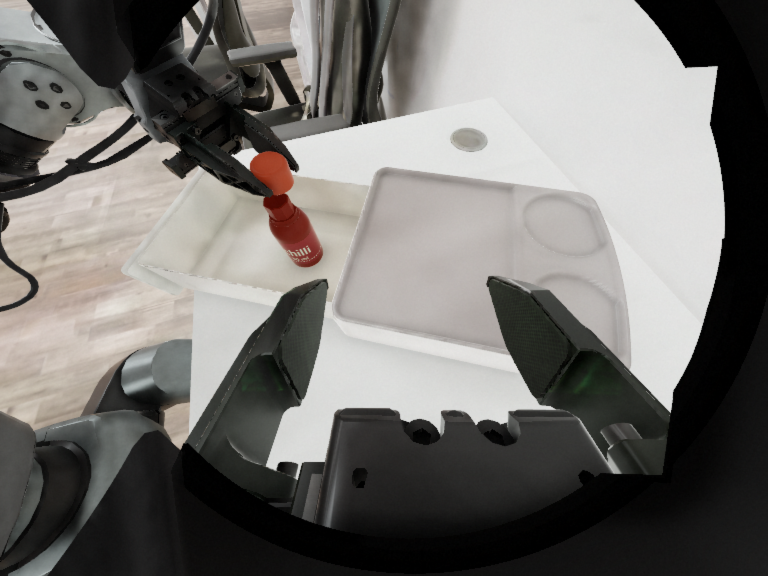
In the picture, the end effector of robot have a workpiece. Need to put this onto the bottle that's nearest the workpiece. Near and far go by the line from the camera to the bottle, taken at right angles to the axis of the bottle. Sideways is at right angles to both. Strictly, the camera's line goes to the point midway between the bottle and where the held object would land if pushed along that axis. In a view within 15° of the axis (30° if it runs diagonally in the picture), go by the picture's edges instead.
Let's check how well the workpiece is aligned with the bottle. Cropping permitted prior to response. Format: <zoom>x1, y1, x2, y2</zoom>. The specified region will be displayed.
<zoom>240, 120, 340, 220</zoom>
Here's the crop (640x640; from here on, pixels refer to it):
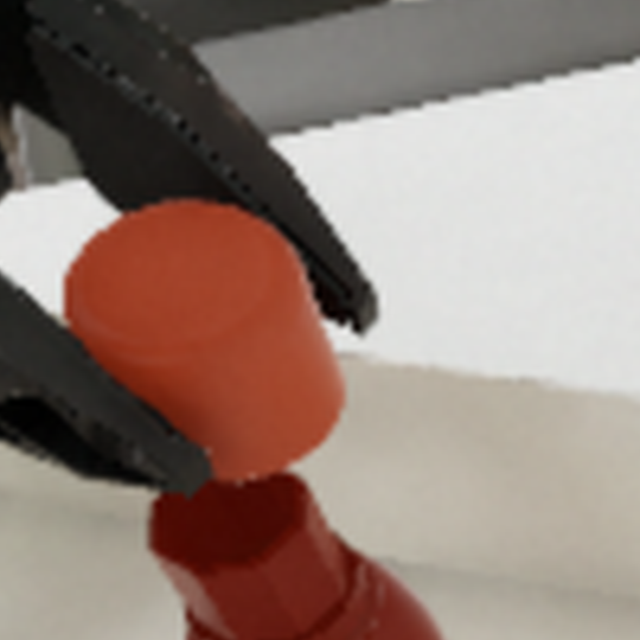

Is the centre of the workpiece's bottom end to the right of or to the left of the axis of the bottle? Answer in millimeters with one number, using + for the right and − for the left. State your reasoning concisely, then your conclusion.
Bottom at [237, 400], bottle at [228, 514]
Gap along the axis ≈ 16.8 mm
Pushed straight on, it lands at [286, 492]
Its miss has a component of 62.2 px to the right
Scale that way ≈ 6.75 px/mm
Offset = 62.2 / 6.75 = 9.2 mm
=> 9.2
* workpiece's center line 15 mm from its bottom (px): [193, 309]
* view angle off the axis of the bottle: 51°
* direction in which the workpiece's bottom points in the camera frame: [-0.05, 0.37, 0.93]
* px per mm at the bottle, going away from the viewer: 4.8
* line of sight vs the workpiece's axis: 49°
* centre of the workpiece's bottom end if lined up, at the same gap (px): [173, 422]
